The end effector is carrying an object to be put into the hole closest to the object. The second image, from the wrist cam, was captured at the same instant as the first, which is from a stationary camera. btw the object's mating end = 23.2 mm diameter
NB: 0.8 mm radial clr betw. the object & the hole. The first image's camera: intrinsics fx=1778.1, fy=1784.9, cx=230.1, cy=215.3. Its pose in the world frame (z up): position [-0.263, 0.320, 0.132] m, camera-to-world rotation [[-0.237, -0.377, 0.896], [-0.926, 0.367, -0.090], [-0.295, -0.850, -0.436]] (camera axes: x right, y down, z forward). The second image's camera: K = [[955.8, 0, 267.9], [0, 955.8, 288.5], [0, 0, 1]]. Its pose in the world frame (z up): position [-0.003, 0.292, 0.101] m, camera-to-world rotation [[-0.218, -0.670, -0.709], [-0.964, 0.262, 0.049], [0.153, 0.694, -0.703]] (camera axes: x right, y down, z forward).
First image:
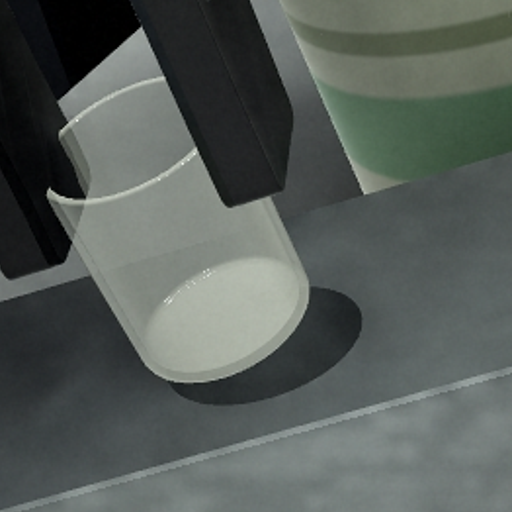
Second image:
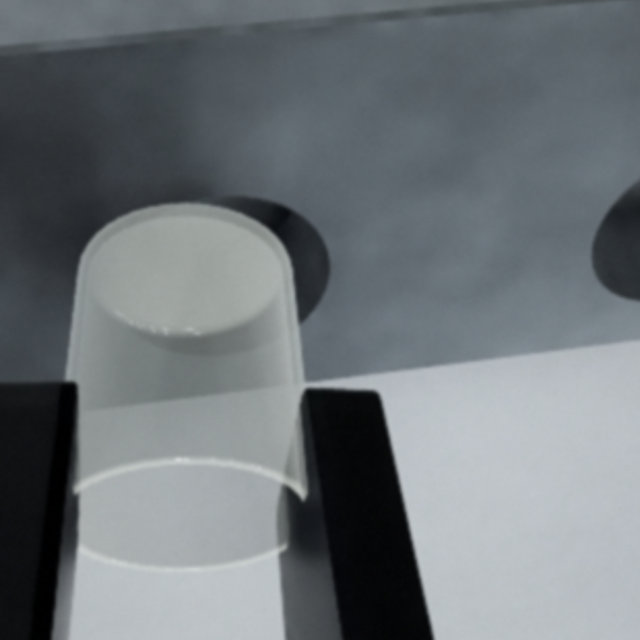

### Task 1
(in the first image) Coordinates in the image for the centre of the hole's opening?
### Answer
(263, 343)
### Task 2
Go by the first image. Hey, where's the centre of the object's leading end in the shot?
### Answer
(226, 321)
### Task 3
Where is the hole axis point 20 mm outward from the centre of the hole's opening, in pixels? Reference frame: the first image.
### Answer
(213, 201)
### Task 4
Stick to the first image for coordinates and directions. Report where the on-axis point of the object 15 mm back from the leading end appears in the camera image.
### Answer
(177, 229)
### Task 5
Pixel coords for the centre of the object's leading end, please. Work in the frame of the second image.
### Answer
(186, 270)
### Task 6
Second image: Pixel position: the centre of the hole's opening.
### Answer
(221, 282)
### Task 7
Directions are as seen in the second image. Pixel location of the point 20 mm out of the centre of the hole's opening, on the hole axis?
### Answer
(246, 423)
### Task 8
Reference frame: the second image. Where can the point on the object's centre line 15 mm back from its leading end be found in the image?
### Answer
(186, 389)
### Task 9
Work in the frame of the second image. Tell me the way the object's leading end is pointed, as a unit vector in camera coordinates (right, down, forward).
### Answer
[-0.05, -0.79, 0.61]
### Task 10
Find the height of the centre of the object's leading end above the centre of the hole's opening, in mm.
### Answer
2
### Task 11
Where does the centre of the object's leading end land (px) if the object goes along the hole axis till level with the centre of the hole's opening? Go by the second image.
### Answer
(184, 258)
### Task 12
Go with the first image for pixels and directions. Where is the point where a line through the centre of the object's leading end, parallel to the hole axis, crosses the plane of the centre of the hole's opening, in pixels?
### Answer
(231, 334)
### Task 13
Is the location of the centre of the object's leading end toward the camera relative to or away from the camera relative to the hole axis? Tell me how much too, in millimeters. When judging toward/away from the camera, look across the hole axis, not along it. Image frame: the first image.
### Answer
5 mm away
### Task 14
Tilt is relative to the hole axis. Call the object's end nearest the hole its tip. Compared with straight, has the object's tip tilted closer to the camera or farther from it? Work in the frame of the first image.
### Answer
Farther from the camera.
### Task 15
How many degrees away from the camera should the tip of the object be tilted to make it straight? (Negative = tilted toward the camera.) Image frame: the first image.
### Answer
-7°
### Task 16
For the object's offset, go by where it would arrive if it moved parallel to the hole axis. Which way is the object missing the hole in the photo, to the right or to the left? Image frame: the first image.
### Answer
It's missing it to the left.
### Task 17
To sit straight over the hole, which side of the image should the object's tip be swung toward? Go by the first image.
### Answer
Left
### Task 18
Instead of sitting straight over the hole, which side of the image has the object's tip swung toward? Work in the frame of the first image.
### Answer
Right
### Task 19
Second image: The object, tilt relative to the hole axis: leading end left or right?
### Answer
Right
